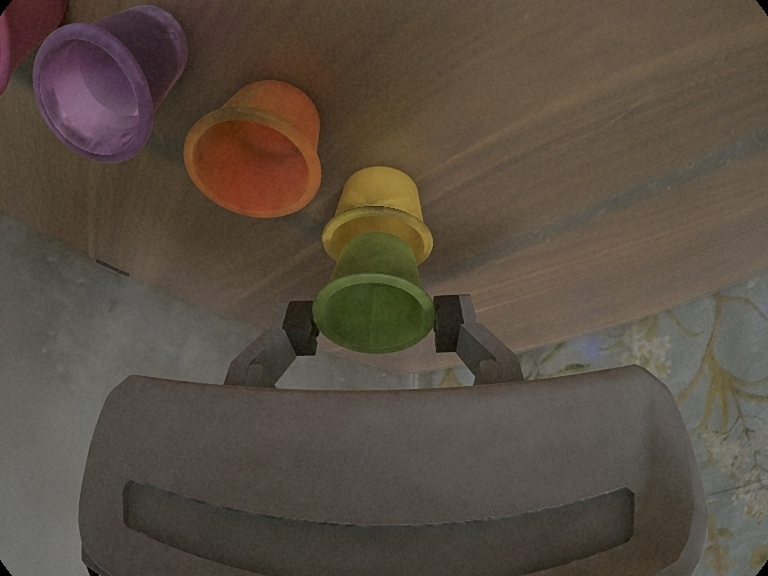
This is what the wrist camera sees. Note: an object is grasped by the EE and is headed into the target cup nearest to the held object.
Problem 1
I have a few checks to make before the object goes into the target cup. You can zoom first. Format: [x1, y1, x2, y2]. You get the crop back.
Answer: [310, 150, 510, 350]
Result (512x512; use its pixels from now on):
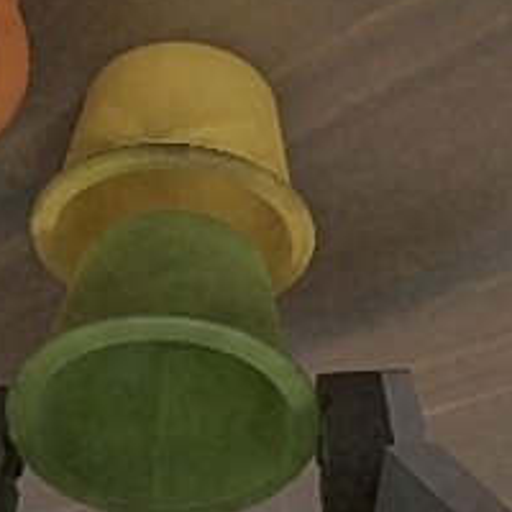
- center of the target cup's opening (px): (171, 249)
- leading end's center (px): (172, 284)
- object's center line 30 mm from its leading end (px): (165, 401)
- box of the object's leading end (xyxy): [76, 205, 268, 353]
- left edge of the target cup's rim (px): (52, 241)
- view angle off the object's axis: 39.6°
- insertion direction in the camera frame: [0.05, -0.88, 0.47]
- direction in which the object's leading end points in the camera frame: [0.02, -0.70, 0.72]
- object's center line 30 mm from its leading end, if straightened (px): (162, 431)
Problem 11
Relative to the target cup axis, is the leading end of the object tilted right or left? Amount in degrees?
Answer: left, 0.1°
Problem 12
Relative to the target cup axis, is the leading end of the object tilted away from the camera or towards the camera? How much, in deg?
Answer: away, 17.7°
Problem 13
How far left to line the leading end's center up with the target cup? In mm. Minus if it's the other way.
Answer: +1
